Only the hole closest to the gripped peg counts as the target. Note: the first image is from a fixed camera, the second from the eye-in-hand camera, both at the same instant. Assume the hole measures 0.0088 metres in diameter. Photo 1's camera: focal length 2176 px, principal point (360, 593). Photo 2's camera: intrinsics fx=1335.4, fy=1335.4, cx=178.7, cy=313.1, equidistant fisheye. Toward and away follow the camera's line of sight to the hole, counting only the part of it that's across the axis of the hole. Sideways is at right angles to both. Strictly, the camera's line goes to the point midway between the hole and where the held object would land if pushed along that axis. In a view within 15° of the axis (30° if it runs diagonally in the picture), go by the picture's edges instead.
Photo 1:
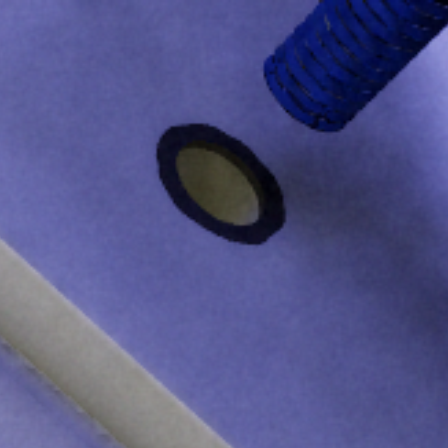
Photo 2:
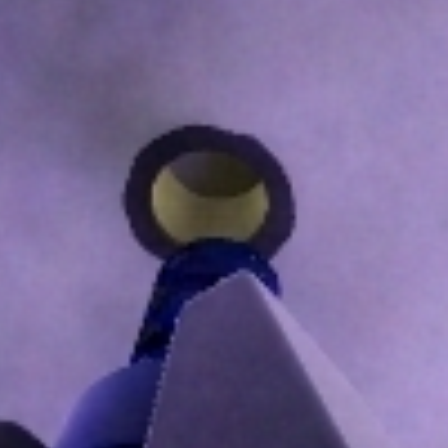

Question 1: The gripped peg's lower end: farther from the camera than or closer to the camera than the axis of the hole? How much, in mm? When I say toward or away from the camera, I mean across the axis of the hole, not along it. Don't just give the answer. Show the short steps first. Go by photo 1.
Photo 1: leading end at (304, 93), hole at (221, 182)
Photo 2: leading end at (218, 290), hole at (208, 204)
Let g be the gap along the axis, d the offset away from photo 1's camera, and s the offset to the right in photo 1
s ≈ 0.4 mm
In photo 1 it looks 9.8 mm out along the axis: 0.8 g + 0.59 d = 9.8
In photo 2 it looks 1.6 mm across the axis (right is positive): -1.0 d - 0.06 s = 1.6
Solving: g = 13.4 mm, d = -1.6 mm
=> 1.6 mm closer
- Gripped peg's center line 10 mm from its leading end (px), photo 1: (383, 14)
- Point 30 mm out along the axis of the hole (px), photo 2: (166, 441)
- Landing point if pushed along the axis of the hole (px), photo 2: (231, 201)
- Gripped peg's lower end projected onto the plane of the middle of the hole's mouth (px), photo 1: (217, 194)
